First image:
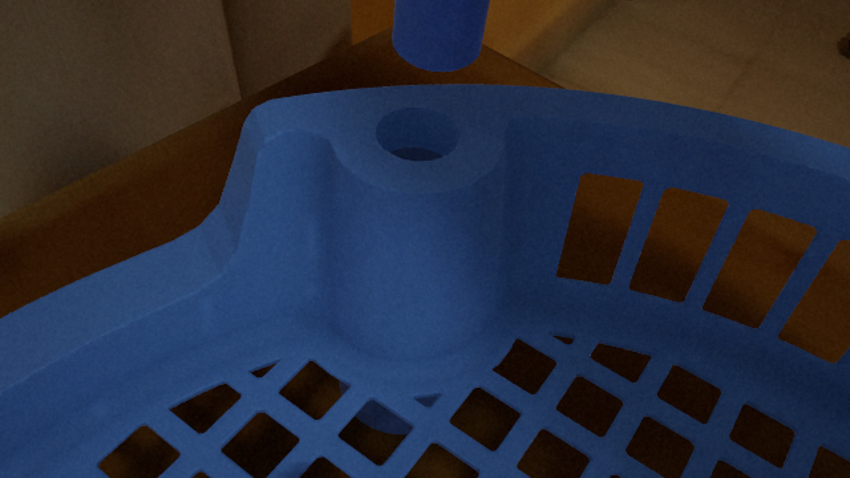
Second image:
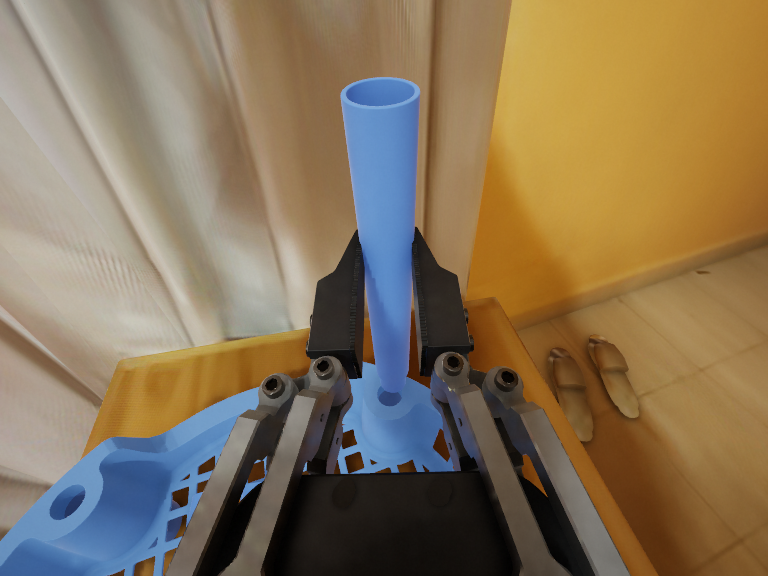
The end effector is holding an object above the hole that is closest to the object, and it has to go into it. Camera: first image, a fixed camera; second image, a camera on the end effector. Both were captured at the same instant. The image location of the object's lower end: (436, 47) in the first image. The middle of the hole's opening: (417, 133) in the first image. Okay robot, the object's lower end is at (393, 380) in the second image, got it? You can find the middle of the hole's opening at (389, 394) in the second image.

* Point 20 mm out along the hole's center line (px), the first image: (423, 55)
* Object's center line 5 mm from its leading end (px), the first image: (438, 25)
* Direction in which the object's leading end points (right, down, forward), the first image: [-0.10, 0.63, 0.77]
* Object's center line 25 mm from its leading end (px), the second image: (392, 364)
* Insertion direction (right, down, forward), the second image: [0.04, 0.69, 0.73]
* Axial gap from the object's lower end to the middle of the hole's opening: 21.3 mm
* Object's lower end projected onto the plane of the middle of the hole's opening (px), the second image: (393, 394)
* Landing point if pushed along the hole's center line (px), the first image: (429, 130)

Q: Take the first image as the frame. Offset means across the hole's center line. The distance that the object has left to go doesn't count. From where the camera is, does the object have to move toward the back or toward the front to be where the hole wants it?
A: front

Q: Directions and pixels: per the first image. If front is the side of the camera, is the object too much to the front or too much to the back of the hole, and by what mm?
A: Too much to the back, 1.3 mm.

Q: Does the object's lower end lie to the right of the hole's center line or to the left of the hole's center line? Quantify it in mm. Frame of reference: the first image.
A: 2.5 mm right

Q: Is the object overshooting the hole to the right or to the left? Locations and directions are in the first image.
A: right

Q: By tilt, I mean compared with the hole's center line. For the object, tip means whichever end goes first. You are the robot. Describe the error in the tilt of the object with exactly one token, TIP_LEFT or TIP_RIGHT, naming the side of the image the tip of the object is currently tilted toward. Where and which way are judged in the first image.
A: TIP_LEFT

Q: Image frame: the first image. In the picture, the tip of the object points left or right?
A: left

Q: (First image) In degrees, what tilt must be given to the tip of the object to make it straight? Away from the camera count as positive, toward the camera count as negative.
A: -3°

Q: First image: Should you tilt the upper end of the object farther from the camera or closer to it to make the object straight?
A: farther

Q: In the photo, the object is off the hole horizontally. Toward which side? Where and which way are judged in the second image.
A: The right side
